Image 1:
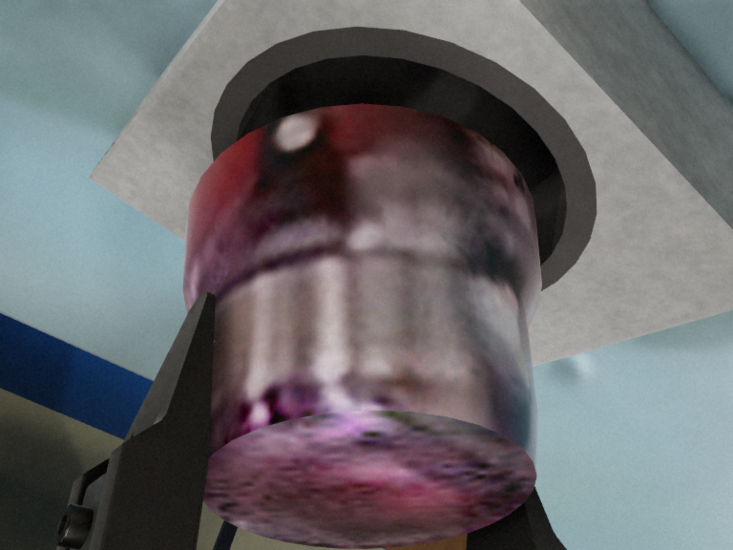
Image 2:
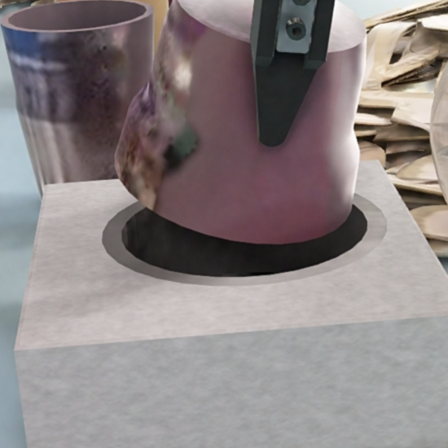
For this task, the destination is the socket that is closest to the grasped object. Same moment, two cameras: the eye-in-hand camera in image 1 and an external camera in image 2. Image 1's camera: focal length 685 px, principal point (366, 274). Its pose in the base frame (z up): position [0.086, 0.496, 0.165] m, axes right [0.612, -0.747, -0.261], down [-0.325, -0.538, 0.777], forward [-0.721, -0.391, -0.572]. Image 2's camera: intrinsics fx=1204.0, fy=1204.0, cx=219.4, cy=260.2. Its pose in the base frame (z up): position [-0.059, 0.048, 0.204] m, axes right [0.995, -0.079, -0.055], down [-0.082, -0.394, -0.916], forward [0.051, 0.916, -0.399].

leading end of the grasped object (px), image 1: (361, 247)
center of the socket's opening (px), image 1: (393, 200)
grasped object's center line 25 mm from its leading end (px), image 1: (363, 332)
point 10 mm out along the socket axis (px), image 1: (384, 229)
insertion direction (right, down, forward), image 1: [0.26, -0.78, 0.57]
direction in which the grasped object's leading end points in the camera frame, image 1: [-0.02, -0.77, 0.64]
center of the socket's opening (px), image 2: (243, 226)
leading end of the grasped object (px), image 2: (234, 177)
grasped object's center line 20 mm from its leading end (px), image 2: (246, 125)
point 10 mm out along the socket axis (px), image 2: (242, 199)
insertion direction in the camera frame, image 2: [0.05, 0.92, 0.40]
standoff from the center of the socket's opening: 17 mm
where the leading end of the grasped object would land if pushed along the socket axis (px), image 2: (236, 223)
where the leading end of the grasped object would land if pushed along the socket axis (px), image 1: (379, 196)
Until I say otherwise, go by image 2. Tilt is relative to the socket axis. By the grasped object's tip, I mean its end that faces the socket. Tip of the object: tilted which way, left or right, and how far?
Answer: 14° to the left
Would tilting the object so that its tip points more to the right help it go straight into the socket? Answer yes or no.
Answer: yes
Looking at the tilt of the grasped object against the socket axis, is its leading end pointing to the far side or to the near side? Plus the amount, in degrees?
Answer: 9° to the far side
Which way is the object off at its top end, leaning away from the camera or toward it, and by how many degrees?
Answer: Toward the camera, 9°
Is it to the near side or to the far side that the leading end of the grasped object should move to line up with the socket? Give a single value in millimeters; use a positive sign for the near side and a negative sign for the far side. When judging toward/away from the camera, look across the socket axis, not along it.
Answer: 3
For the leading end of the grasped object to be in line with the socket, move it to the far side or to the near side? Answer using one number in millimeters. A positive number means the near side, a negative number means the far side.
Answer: 3
